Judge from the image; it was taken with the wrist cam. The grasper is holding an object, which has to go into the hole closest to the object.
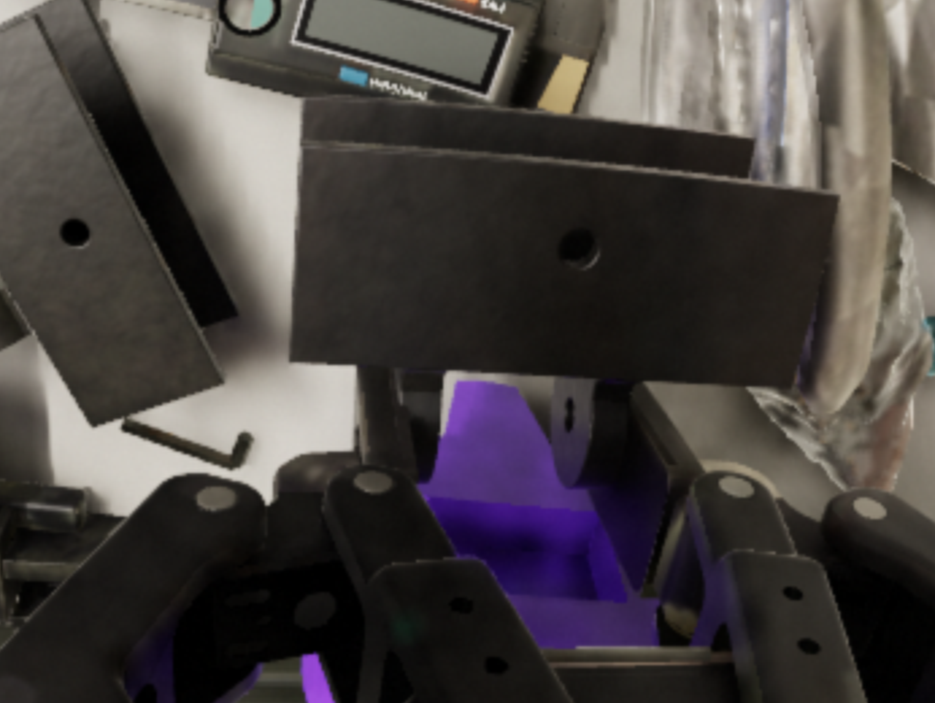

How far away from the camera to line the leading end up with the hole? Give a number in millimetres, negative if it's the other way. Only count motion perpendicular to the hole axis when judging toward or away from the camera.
+9
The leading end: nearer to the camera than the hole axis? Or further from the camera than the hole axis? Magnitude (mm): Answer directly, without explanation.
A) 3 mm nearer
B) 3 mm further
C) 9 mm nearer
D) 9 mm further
C
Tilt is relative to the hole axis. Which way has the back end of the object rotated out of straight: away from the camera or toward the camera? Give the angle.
Away from the camera, 3°
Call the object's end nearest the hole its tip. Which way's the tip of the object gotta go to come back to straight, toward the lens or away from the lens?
Away
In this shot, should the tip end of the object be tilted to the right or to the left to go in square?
It should be tilted to the left.
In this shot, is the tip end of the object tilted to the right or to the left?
It's tilted to the right.
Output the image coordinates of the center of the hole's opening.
(520, 547)
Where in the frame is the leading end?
(490, 474)
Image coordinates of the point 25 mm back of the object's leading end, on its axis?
(513, 339)
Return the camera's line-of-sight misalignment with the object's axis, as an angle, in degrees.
58
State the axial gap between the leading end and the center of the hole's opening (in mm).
20
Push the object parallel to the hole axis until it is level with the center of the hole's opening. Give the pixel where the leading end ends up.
(466, 565)
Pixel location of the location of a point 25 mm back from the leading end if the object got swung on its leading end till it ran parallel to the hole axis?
(522, 345)
